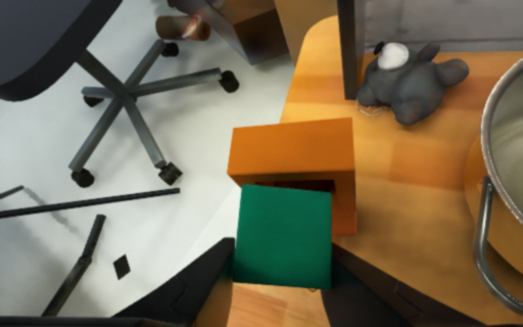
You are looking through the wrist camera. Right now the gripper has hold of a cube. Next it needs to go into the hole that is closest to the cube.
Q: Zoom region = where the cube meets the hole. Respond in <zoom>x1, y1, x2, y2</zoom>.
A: <zoom>110, 47, 390, 327</zoom>
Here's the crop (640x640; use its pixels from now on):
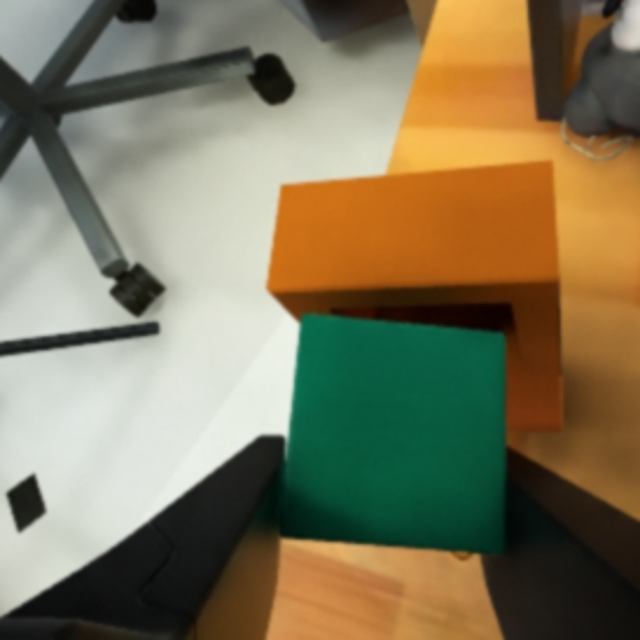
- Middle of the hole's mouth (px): [431, 336]
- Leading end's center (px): [389, 344]
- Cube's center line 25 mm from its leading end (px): [380, 509]
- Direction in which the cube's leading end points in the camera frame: [0.08, -0.94, 0.33]
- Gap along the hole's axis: 7 mm
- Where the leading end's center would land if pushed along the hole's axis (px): [391, 302]
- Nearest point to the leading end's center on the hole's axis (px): [430, 374]
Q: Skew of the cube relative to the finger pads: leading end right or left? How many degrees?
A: Right, 3 degrees
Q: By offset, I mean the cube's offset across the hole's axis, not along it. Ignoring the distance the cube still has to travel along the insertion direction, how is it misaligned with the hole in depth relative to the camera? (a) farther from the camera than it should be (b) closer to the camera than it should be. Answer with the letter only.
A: b
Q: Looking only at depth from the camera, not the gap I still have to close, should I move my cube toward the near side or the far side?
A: Toward the far side.
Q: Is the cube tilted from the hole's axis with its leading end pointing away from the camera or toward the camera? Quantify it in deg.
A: Toward, 5 degrees
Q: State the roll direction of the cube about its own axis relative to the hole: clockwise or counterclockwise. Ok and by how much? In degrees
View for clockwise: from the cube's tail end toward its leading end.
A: Clockwise, 22 degrees
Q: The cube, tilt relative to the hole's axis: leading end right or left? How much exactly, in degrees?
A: 0 degrees
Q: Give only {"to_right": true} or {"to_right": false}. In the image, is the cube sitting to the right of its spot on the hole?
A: {"to_right": false}
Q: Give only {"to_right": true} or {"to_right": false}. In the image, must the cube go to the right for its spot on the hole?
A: {"to_right": true}
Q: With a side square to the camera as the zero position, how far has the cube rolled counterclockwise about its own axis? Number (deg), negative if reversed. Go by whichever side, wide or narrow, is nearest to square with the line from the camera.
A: -8
